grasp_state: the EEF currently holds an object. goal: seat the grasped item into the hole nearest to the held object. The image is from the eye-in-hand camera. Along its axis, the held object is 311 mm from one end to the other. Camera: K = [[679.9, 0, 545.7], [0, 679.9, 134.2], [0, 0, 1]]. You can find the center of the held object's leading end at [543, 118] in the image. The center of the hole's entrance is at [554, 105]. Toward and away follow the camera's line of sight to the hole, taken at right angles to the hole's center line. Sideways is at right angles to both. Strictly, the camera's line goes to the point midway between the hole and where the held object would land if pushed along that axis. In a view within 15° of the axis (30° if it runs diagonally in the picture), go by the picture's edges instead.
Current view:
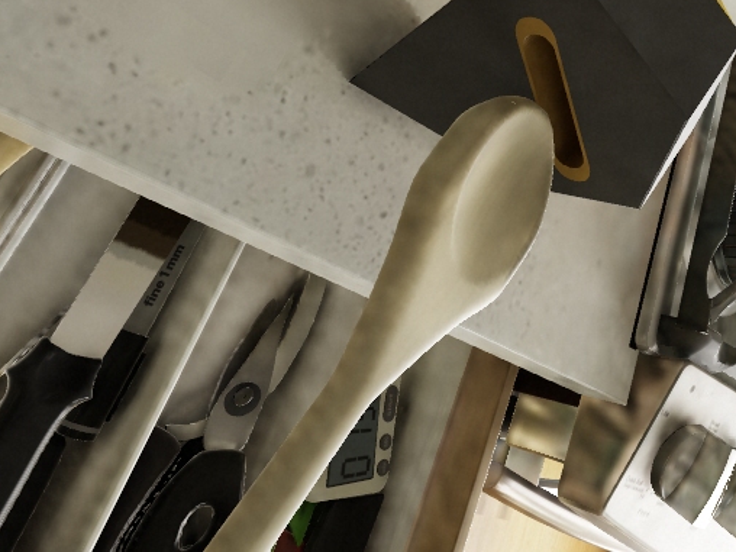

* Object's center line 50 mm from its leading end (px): [469, 224]
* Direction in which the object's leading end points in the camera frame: [0.43, -0.64, 0.64]
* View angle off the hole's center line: 48°
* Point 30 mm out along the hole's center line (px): [506, 156]
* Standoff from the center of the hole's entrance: 7.8 mm
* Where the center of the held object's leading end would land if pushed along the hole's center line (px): [554, 105]
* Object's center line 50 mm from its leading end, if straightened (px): [455, 213]
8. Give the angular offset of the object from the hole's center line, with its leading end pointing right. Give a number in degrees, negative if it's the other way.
-6
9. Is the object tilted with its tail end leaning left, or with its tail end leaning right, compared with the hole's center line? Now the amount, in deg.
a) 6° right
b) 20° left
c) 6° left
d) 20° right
a
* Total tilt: 6°
